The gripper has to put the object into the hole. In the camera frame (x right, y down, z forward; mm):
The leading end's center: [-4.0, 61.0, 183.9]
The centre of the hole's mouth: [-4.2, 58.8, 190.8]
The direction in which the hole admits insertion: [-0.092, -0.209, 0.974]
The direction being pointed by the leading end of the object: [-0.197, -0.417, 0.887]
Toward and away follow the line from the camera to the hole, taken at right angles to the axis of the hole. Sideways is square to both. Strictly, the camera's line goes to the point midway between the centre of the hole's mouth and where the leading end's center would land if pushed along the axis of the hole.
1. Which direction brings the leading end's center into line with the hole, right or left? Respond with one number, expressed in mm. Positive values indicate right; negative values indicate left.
0.5
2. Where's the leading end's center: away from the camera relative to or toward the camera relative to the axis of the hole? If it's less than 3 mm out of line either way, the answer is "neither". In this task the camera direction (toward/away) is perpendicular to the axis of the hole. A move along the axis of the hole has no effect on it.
neither
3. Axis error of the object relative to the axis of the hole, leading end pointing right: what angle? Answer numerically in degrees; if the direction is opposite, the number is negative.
-5
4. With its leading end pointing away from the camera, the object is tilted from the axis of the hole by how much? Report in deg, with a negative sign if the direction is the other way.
-14
